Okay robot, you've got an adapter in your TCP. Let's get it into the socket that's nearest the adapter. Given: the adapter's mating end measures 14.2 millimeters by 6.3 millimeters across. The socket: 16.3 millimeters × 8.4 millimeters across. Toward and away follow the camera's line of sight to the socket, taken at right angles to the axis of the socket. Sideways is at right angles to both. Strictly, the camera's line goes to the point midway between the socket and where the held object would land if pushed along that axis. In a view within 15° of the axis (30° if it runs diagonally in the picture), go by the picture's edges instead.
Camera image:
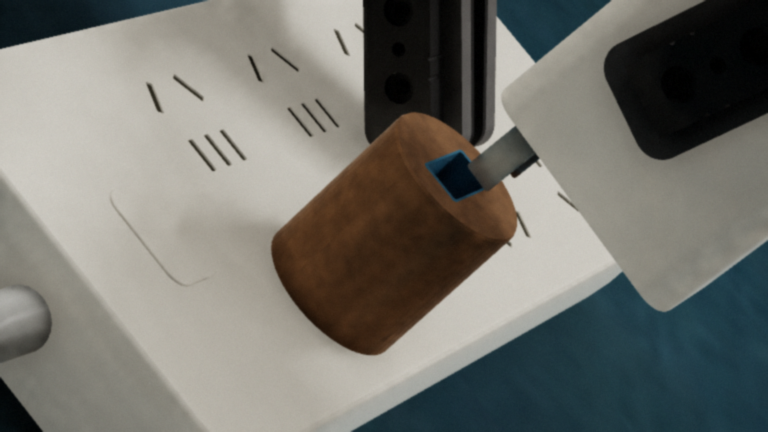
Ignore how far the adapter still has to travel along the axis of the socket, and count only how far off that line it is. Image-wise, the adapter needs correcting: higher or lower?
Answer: Higher

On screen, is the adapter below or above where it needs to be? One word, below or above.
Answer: below

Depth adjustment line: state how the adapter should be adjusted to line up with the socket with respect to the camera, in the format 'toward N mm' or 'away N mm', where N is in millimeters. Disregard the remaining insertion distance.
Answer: toward 2 mm

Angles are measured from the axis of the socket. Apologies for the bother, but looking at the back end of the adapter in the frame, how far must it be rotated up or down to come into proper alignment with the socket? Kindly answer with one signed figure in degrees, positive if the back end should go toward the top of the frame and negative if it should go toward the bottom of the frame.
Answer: +3°

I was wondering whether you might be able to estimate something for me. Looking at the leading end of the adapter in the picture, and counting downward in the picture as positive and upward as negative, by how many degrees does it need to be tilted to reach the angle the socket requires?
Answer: +3°

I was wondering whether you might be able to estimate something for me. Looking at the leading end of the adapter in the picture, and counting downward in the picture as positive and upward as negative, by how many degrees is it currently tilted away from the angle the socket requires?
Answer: -3°

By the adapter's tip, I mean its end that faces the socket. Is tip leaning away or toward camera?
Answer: away

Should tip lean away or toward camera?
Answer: toward

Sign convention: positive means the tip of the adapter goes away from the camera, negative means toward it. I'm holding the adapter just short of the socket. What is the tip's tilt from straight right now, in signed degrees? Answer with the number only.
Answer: 3
